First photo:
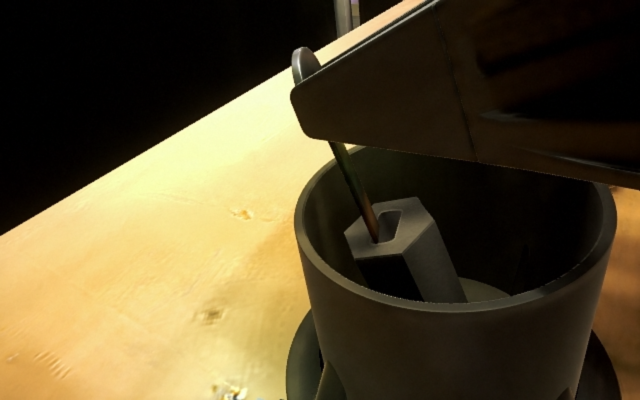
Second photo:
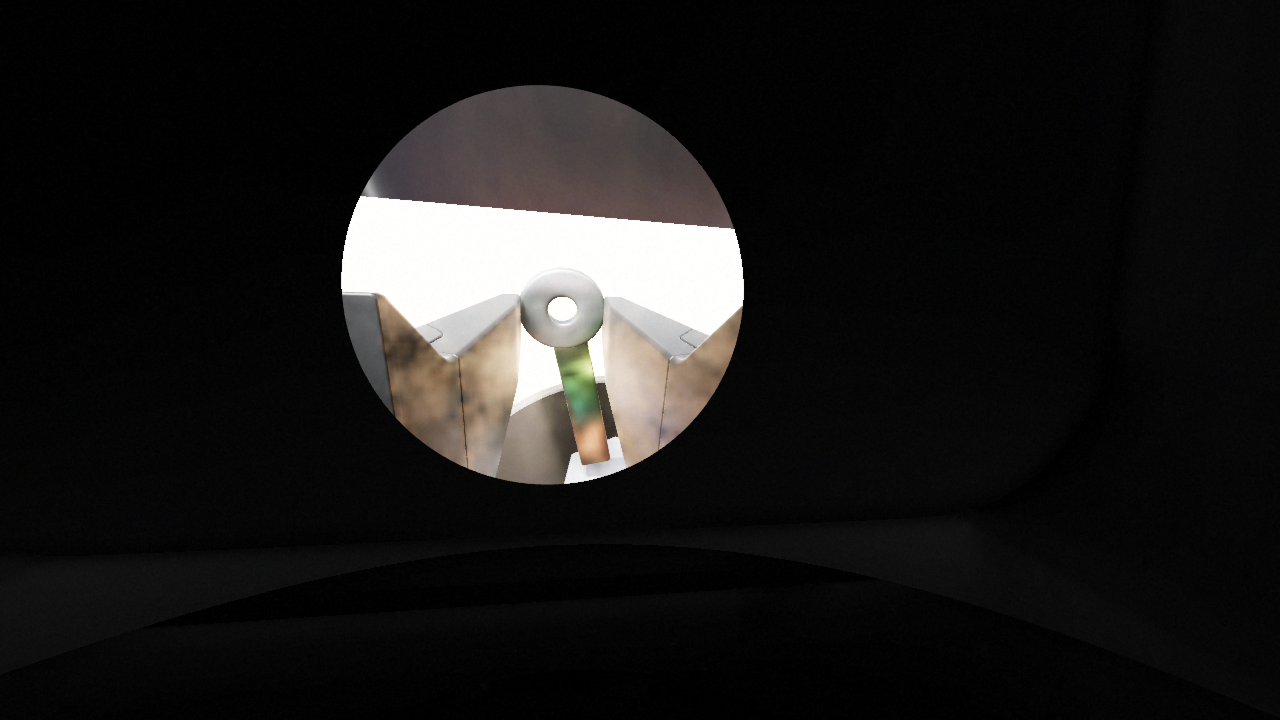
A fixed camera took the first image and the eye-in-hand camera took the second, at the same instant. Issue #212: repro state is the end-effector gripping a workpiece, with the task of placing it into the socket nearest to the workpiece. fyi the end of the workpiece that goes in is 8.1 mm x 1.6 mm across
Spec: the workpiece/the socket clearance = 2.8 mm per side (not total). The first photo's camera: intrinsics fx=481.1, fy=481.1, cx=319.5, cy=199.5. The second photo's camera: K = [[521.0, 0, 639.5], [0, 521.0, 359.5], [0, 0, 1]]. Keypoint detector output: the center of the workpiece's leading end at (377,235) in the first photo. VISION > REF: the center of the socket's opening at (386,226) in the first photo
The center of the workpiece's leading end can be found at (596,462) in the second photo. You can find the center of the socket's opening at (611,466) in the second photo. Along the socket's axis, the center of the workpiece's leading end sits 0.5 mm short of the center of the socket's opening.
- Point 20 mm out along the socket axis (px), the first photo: (359,170)
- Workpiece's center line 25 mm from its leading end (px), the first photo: (346,162)
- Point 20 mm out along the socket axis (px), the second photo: (599,403)
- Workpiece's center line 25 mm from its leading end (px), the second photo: (579,385)
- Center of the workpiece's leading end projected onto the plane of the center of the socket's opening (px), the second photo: (596,464)
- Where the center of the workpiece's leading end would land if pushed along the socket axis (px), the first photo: (378,236)

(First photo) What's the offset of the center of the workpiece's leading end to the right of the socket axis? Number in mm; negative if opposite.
-3.4

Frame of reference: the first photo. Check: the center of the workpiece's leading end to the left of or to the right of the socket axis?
Left

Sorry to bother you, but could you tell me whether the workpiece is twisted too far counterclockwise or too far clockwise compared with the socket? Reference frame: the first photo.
Counterclockwise

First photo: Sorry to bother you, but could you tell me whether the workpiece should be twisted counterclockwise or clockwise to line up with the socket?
Clockwise

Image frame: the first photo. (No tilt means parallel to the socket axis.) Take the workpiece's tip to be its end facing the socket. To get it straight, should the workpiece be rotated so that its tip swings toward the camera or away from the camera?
Toward the camera

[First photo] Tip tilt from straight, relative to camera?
1.8° away from the camera.

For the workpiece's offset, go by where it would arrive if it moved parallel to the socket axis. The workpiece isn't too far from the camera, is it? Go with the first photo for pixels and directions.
No, it isn't.

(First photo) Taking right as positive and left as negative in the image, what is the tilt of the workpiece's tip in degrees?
-2.6°
